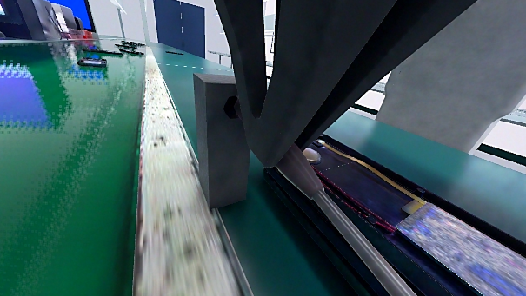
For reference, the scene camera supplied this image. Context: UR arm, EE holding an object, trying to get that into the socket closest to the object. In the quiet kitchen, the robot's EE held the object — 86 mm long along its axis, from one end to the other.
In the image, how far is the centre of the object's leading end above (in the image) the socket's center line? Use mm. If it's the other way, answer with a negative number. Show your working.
Leading end at [242, 104], socket at [235, 107]
Gap along the axis ≈ 1.3 mm
Pushed straight in, it lands at [241, 103]
Its miss has a component of 2.8 px toward the top of the picture
Scale that way ≈ 2.06 px/mm
Offset = 2.8 / 2.06 = 1.4 mm
Final answer: 1.4
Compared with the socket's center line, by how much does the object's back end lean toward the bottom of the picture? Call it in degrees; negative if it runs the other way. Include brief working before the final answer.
Leading end at [242, 104]
50 mm back along its center line: [310, 185]
If it were straight, that would be at [320, 159]
The difference has a component of 26.0 px toward the bottom of the picture
At about 2.89 px/mm, that's 26.0 / 2.89 = 9.0 mm
Its back end leans asin(9.0 / 50) = 10° that way, so its leading end points toward the top of the picture
Final answer: 10
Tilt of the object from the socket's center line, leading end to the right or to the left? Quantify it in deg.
Right, 1°
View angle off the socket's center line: 27°
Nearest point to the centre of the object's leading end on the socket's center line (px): [236, 108]
